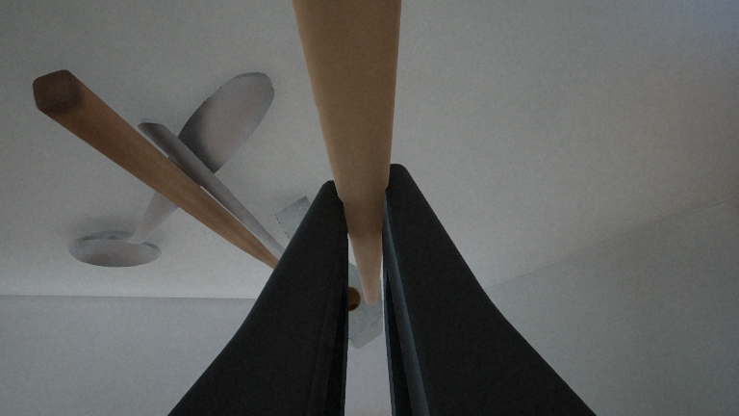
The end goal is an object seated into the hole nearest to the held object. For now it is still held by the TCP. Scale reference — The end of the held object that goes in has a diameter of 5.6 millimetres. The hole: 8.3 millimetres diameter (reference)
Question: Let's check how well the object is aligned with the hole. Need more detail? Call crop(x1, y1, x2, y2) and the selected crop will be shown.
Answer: crop(310, 230, 440, 360)
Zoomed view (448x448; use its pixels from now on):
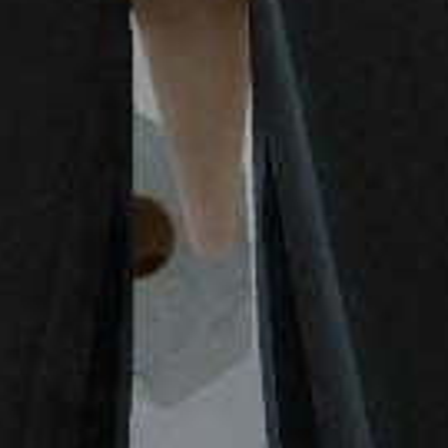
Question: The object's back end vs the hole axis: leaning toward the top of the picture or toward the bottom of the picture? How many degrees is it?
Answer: 0°
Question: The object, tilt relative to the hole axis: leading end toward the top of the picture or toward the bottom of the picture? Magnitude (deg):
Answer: 0°
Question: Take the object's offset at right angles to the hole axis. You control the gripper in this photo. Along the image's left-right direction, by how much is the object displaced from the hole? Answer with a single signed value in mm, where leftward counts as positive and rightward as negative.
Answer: -9 mm
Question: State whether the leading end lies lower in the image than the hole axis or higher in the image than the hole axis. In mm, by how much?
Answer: 2 mm lower
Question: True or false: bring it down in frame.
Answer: False
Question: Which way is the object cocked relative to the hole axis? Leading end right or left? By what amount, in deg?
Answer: 0°
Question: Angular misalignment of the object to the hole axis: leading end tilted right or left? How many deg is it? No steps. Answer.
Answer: 0°
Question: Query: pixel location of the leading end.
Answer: (212, 237)
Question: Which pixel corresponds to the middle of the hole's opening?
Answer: (133, 237)
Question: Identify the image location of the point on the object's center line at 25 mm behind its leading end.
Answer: (208, 186)
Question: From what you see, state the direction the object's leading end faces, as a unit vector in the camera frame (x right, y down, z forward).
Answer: [0.02, 0.35, 0.94]
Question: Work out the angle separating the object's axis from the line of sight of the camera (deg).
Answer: 10
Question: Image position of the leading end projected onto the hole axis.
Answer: (125, 218)
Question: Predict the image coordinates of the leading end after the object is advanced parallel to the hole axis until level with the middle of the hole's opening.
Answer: (214, 254)
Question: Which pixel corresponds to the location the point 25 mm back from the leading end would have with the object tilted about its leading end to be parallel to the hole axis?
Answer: (206, 187)
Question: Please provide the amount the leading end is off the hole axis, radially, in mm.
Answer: 9
